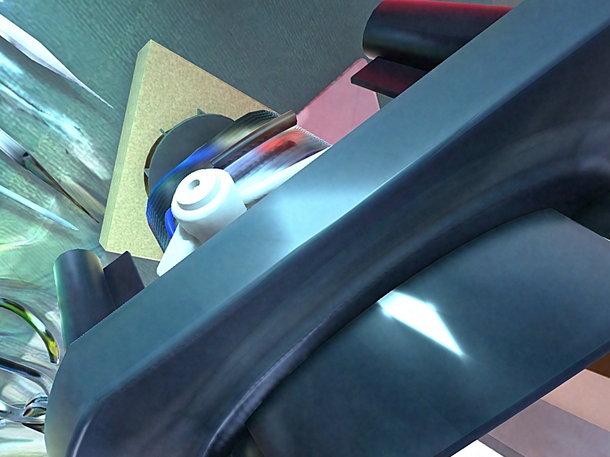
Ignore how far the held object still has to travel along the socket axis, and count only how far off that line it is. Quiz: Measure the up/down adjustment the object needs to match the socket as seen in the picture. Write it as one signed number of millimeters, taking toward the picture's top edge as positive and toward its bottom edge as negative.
-6.1 mm
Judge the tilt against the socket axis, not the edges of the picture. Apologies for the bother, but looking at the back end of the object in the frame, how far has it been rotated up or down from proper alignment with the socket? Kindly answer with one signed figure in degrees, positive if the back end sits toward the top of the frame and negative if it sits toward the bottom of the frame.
-21°
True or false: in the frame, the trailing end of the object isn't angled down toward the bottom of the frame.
False
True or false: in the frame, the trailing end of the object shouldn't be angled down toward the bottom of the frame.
True
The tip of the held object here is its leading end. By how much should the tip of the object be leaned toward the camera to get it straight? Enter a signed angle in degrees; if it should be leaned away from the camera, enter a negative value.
-2°
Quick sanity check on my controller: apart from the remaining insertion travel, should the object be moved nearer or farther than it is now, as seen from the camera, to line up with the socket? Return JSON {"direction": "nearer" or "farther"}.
{"direction": "farther"}
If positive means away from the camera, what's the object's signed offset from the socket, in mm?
-7.8 mm
